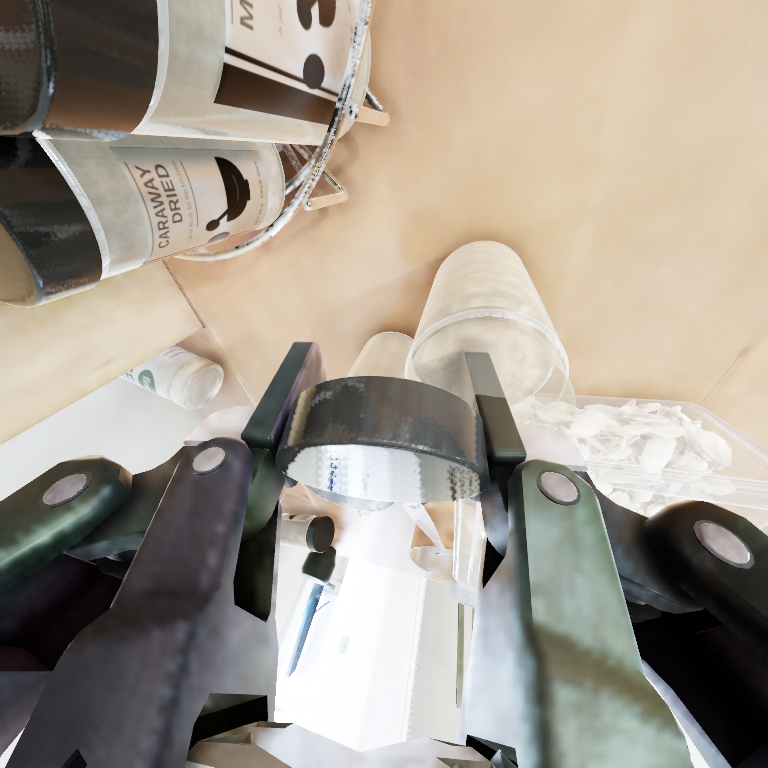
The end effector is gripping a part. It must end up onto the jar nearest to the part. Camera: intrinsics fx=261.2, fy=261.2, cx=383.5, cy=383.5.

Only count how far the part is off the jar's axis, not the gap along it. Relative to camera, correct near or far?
Near

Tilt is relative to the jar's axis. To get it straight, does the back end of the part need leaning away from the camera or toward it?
Toward the camera

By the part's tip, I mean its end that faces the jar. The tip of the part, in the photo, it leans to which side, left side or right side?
left

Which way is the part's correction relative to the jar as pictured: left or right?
Right

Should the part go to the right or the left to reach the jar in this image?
The right

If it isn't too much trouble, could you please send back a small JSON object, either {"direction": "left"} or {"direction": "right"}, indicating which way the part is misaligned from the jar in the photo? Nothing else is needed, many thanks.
{"direction": "left"}
